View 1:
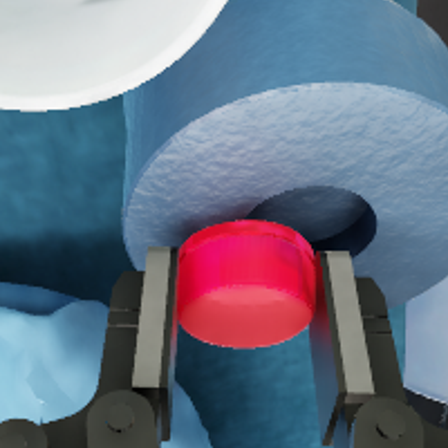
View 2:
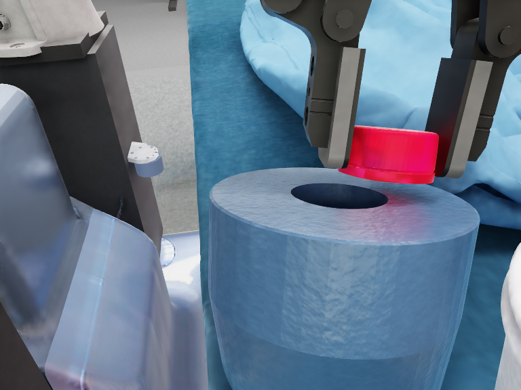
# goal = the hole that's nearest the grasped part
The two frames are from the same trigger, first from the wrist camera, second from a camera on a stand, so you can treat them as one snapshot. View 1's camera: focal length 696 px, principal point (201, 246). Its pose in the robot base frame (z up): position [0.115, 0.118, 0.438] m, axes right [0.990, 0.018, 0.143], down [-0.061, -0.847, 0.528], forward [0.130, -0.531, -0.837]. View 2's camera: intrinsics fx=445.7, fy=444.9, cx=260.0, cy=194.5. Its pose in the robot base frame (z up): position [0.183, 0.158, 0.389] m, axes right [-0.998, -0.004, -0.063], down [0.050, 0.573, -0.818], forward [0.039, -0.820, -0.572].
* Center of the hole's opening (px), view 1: (307, 233)
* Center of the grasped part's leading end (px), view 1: (245, 259)
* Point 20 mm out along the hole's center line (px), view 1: (318, 302)
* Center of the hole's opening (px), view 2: (338, 194)
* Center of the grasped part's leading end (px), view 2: (384, 176)
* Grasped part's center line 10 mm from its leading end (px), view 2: (388, 147)
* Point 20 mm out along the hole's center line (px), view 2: (344, 136)
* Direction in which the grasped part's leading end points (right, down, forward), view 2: [-0.09, 0.98, 0.19]
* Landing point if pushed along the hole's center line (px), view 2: (381, 195)
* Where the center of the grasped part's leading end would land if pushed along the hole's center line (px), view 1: (243, 236)
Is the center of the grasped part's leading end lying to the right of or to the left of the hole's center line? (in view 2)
Right
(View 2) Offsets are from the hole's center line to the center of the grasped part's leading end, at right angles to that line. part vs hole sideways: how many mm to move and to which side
14 mm, left
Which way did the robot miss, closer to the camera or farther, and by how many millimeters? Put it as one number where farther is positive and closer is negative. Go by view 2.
+5 mm
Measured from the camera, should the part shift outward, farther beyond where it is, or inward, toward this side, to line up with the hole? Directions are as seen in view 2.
Inward
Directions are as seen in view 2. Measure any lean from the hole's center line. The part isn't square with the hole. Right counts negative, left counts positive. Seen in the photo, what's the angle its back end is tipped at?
-2°
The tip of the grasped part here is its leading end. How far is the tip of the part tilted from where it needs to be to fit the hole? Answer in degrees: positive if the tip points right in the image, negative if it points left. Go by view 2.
-2°
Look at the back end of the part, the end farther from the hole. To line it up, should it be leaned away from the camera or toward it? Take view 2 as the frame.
Toward it
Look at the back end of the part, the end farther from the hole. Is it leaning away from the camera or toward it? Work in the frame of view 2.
Away
